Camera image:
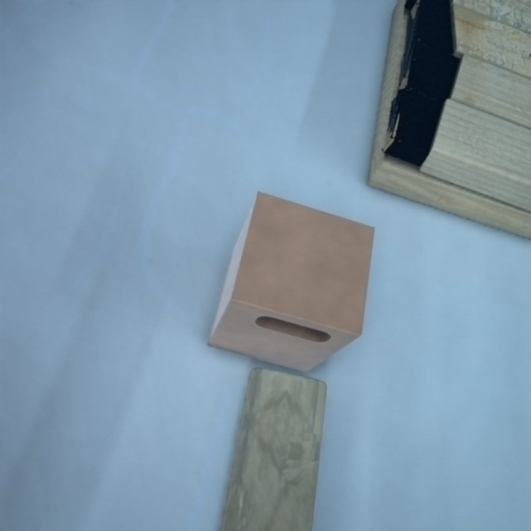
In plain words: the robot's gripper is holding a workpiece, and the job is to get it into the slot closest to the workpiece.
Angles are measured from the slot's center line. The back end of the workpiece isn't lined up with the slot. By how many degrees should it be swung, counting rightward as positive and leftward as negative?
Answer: -2°
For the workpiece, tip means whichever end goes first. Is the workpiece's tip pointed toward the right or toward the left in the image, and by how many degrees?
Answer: Toward the left, 2°
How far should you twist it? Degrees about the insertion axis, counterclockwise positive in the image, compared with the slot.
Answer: -6
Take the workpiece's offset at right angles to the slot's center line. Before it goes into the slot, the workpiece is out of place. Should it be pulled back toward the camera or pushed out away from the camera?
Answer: Pushed out
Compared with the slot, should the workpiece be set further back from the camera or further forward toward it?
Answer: Further back
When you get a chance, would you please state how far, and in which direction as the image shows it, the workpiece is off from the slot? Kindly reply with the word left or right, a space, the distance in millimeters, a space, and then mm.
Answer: right 1 mm
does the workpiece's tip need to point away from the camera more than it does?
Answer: no
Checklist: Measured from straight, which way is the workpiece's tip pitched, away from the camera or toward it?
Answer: The tip is pitched 4° away from the camera.
